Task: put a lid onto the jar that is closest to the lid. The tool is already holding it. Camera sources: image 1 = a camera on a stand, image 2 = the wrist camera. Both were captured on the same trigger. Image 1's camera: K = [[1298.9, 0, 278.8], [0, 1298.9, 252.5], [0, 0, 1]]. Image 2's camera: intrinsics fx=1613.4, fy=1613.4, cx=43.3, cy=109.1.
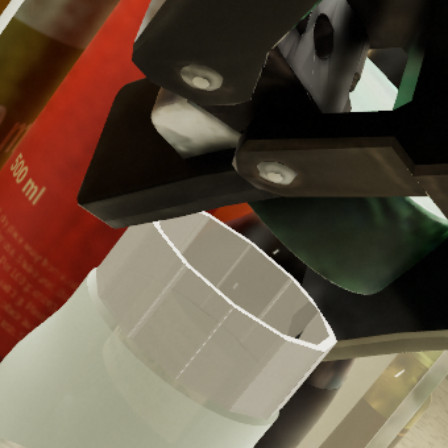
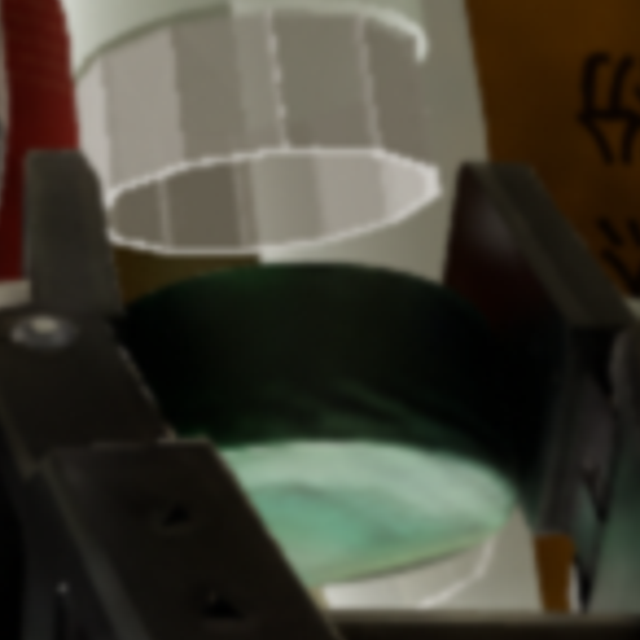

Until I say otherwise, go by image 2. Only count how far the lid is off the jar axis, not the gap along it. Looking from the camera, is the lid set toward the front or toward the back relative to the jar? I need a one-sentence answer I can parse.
It is set toward the back.
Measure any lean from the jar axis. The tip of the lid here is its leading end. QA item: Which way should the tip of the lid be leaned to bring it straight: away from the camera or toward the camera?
The tip should be leaned 14° toward the camera.
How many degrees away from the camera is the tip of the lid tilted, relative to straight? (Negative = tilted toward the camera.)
14°
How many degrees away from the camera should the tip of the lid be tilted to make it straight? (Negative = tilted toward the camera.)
-14°
